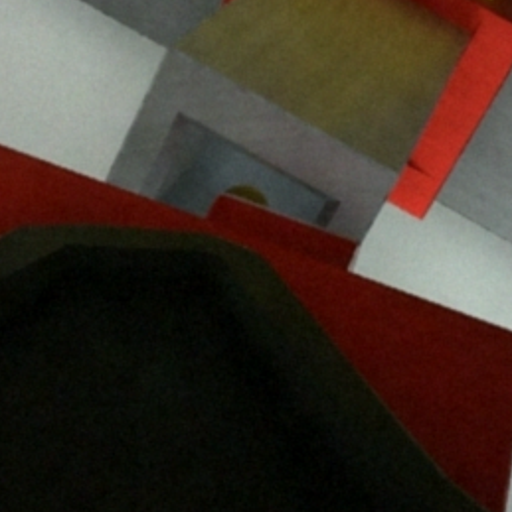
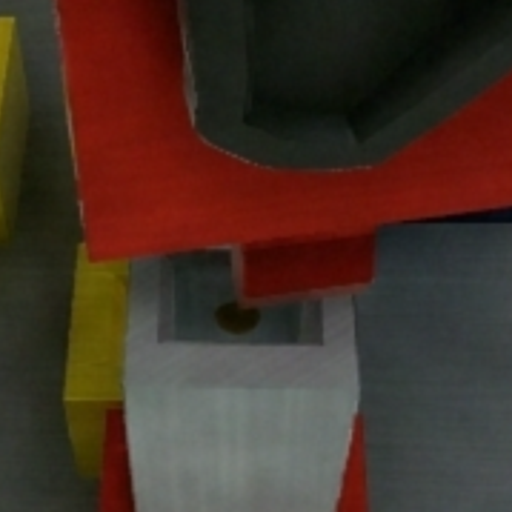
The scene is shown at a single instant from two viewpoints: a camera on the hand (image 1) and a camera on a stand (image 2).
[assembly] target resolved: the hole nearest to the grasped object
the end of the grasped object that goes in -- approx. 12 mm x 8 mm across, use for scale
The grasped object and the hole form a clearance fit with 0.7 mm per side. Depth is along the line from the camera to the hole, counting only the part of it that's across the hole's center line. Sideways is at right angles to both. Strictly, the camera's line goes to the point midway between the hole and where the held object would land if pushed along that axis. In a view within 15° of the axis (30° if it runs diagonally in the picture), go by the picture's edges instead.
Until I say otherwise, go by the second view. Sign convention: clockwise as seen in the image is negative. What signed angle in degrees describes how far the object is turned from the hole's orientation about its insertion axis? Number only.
11

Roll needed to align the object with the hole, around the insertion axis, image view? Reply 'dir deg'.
cw 11

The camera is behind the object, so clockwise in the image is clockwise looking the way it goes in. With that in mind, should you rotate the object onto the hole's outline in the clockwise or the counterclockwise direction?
Rotate it in the clockwise direction.

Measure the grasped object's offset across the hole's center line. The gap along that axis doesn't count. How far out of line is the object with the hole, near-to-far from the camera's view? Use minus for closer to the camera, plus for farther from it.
+1 mm

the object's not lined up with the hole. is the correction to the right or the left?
to the left

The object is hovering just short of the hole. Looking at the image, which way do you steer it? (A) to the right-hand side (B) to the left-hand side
B

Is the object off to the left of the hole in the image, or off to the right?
It's off to the right.
